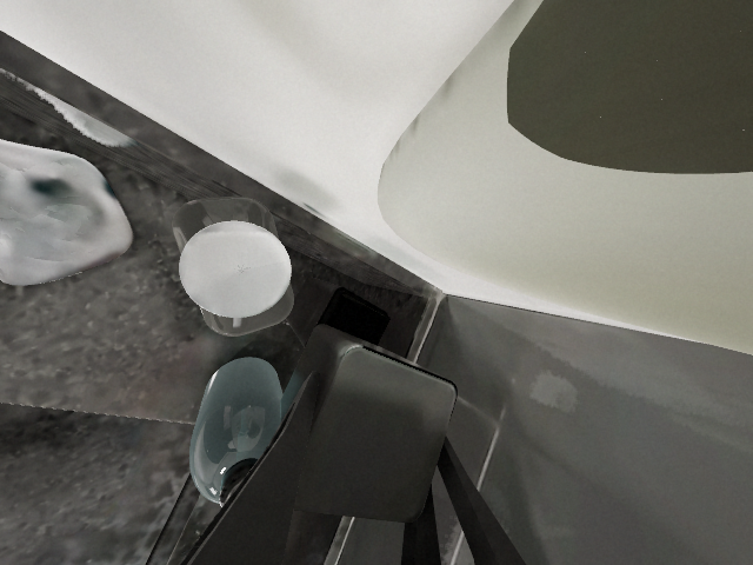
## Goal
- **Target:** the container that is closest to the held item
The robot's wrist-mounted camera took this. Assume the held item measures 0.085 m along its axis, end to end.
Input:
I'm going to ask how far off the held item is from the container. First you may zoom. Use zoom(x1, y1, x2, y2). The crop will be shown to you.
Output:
zoom(170, 160, 510, 500)
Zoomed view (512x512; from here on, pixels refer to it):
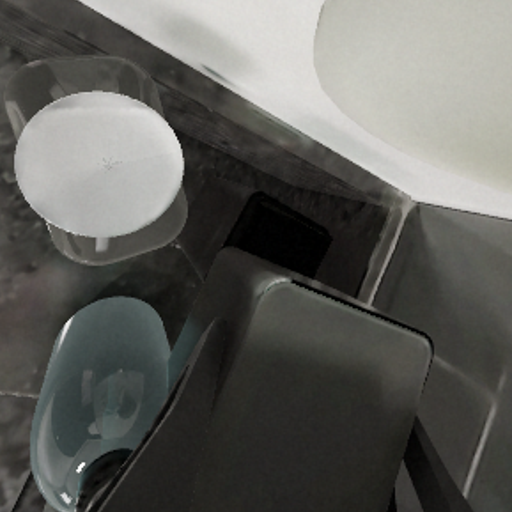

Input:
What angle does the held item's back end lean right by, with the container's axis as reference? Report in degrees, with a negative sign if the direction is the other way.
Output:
-6

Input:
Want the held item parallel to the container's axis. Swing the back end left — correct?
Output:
no

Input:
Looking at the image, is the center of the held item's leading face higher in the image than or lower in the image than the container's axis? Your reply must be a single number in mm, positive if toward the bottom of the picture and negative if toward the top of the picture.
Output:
22

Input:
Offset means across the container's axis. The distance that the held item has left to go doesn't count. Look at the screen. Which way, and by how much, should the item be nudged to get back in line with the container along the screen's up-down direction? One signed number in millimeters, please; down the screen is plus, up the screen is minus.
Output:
-22 mm

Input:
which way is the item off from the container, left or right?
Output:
left

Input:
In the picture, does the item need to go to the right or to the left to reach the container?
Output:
It needs to go to the right.

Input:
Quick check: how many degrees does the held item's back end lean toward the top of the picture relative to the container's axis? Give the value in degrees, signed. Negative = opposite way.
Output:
9

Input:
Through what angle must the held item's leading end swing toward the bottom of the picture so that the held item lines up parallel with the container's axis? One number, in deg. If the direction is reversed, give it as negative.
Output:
-9

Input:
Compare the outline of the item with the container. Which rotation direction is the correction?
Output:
Clockwise

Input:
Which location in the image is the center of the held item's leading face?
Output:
(255, 326)

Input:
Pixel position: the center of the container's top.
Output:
(278, 260)

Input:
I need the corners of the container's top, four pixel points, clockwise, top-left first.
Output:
(263, 195), (334, 237), (292, 320), (211, 288)

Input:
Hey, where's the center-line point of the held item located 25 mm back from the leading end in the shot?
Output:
(268, 343)

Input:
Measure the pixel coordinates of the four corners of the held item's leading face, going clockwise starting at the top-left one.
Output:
(222, 242), (331, 287), (286, 407), (160, 375)

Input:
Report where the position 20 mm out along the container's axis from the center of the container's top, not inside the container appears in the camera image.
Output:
(292, 270)

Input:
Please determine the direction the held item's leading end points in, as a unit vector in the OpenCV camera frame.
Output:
[-0.40, 0.06, 0.92]

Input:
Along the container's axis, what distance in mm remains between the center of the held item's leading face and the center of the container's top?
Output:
30 mm

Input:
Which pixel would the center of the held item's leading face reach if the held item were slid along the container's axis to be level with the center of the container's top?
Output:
(236, 303)
